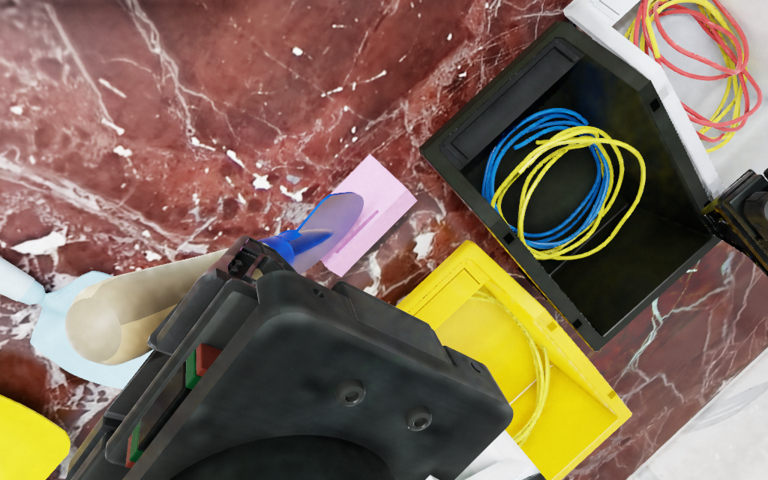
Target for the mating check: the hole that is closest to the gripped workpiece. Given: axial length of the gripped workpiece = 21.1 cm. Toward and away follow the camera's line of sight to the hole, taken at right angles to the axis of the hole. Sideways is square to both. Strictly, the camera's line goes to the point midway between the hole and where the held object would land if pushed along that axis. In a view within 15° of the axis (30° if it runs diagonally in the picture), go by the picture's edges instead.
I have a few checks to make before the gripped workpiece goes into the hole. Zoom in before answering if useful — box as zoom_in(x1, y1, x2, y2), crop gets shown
zoom_in(130, 50, 440, 360)
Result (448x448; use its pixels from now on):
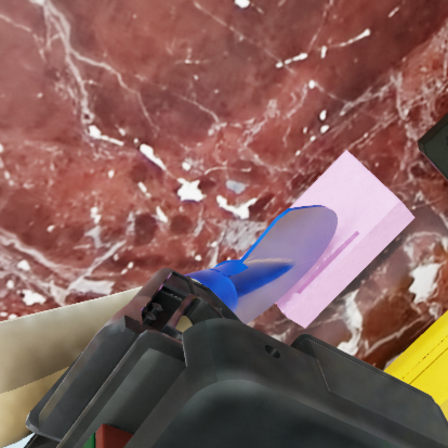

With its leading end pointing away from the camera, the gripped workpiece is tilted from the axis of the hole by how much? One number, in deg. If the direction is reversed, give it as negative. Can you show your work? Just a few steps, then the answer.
Leading end at (317, 258)
50 mm back along its center line: (272, 272)
If it were straight, that would be at (257, 210)
The difference has a component of 41.5 px closer to the camera
At about 2.33 px/mm, that's 41.5 / 2.33 = 17.8 mm
Its rear end leans asin(17.8 / 50) = 21° that way, so its leading end points farther from the camera
Answer: +21

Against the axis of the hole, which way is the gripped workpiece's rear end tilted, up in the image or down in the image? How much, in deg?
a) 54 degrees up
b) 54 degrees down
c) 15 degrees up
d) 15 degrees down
d

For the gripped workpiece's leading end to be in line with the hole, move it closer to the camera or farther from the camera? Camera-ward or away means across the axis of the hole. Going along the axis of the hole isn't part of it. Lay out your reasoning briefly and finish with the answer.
Leading end at (317, 258), hole at (327, 262)
Gap along the axis ≈ 9.9 mm
Pushed straight in, it lands at (327, 266)
Its miss has a component of 2.7 px closer to the camera
Scale that way ≈ 2.04 px/mm
Offset = 2.7 / 2.04 = 1.3 mm
Answer: Farther

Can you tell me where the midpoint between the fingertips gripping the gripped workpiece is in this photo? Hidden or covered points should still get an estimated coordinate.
(158, 320)

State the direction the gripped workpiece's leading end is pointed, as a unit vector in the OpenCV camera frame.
[0.25, -0.11, 0.96]

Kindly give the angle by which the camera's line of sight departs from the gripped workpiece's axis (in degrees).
19 degrees

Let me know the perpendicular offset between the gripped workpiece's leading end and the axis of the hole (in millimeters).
1.9 mm
